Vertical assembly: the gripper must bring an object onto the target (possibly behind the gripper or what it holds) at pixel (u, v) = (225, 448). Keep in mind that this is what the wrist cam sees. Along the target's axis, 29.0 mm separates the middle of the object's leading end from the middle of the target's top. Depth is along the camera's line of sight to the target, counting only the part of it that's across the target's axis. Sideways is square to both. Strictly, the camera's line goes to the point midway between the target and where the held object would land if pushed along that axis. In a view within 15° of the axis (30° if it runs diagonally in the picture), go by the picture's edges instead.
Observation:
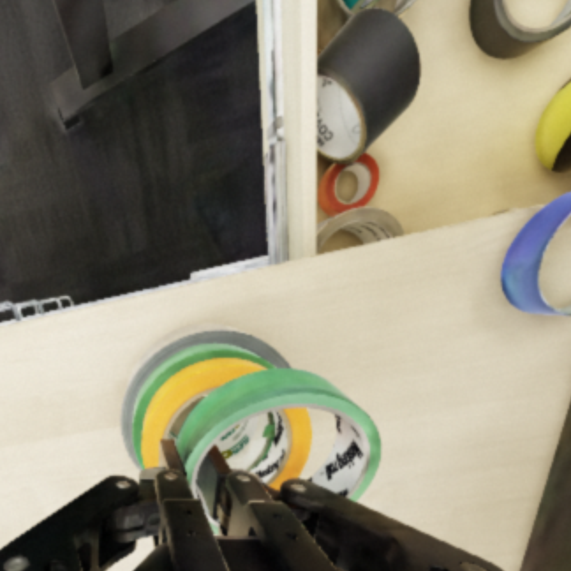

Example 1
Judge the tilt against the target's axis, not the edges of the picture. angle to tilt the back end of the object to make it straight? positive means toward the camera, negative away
+10°

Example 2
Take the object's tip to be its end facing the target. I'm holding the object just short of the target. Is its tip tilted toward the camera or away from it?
Toward the camera.

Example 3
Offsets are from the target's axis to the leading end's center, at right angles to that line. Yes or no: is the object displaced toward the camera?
Yes

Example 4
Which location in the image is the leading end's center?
[260, 447]

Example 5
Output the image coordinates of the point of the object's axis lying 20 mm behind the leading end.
[274, 472]

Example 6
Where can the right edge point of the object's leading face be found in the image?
[349, 407]

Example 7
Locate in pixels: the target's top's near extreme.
[184, 378]

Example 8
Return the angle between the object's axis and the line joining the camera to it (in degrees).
41°

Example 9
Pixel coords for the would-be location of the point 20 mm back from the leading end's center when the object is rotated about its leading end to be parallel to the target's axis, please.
[273, 466]

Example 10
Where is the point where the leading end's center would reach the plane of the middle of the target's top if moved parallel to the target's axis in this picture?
[246, 427]
